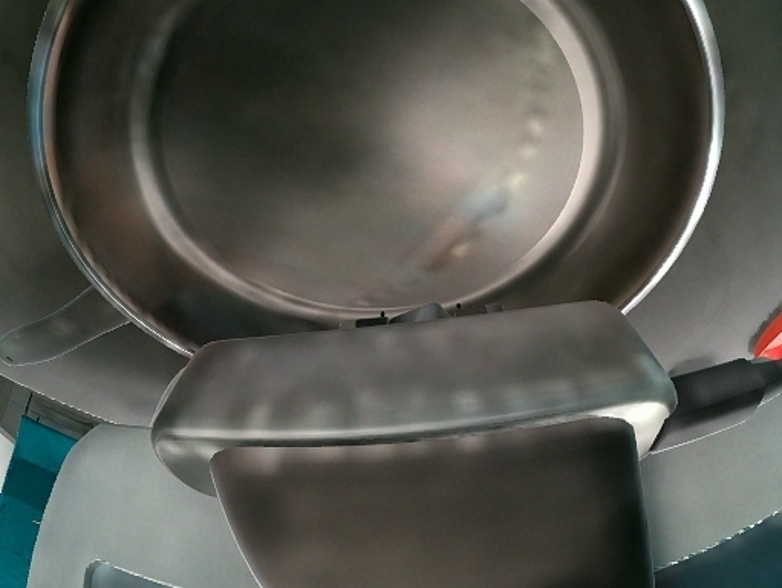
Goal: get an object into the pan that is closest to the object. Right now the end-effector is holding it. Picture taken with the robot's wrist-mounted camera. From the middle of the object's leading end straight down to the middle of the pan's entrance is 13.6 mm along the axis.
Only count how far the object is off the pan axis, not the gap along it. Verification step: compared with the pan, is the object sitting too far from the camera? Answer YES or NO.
YES
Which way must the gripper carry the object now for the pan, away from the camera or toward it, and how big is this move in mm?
Toward the camera, 20 mm.
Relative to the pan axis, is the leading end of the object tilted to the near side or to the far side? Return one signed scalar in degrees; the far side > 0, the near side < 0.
0
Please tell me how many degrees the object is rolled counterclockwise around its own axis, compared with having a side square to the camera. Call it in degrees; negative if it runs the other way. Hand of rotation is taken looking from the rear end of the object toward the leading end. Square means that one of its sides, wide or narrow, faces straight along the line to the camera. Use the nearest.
26
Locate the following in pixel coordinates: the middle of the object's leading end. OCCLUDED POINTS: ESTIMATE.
(423, 319)
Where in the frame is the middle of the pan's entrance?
(374, 248)
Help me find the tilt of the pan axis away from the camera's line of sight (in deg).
45
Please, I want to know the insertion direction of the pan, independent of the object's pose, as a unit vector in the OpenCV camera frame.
[-0.03, -0.78, 0.62]
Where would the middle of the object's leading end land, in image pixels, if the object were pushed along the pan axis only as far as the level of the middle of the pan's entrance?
(420, 287)
